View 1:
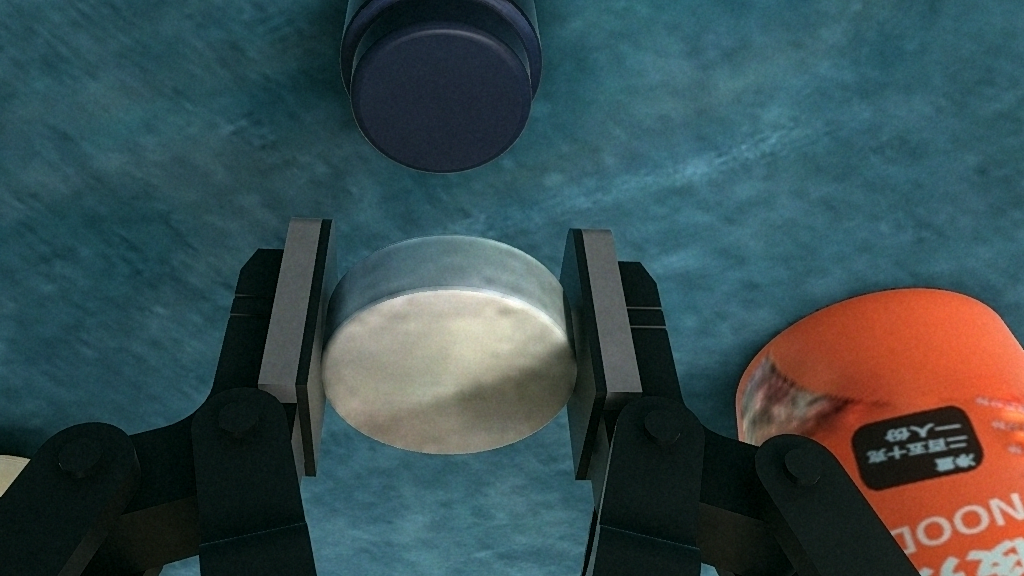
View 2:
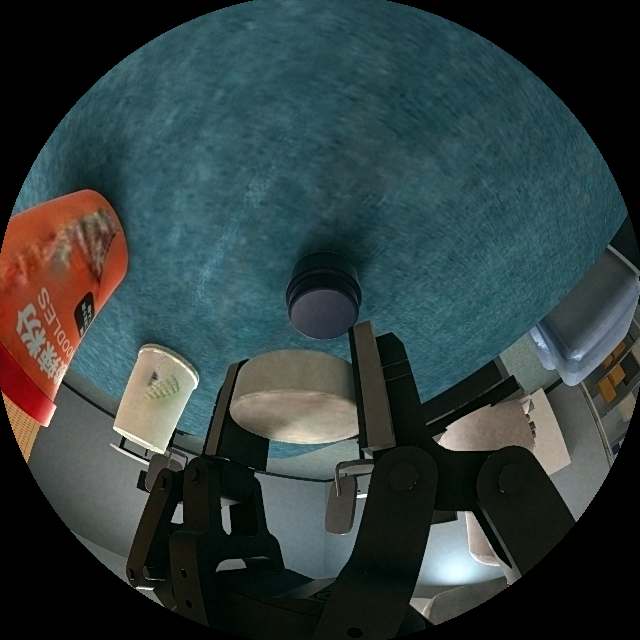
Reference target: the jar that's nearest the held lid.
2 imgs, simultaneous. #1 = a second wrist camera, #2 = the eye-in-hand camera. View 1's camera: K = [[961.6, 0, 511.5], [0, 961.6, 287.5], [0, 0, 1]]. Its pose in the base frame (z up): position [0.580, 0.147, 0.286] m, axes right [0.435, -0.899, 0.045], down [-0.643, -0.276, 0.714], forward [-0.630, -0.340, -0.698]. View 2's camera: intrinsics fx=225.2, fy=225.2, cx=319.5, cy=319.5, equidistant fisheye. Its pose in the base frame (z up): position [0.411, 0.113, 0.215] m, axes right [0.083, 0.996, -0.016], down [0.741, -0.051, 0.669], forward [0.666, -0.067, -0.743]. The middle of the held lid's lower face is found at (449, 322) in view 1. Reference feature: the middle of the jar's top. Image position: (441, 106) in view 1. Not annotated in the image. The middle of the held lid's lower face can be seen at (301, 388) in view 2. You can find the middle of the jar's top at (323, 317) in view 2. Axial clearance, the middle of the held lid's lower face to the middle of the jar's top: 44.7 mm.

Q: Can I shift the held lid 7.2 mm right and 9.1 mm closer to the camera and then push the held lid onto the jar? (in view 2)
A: No. That move goes the wrong way. Shift the held lid 7.2 mm right and 9.1 mm farther from the camera. Then slide it straight on.
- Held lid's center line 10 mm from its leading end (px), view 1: (449, 369)
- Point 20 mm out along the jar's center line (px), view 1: (440, 173)
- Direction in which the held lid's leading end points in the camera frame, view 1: [-0.04, -0.71, 0.71]
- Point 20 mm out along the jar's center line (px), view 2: (323, 349)
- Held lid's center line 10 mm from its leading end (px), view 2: (299, 418)
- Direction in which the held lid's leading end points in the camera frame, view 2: [0.01, -0.68, 0.74]
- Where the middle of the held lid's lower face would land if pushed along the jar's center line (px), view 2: (308, 301)
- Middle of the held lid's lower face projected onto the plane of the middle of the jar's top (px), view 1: (450, 155)
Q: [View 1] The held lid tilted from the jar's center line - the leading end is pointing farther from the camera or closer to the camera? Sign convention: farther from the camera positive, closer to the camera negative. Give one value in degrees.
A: 1
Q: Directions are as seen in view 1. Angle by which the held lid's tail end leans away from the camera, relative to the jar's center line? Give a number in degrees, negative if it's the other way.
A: -1
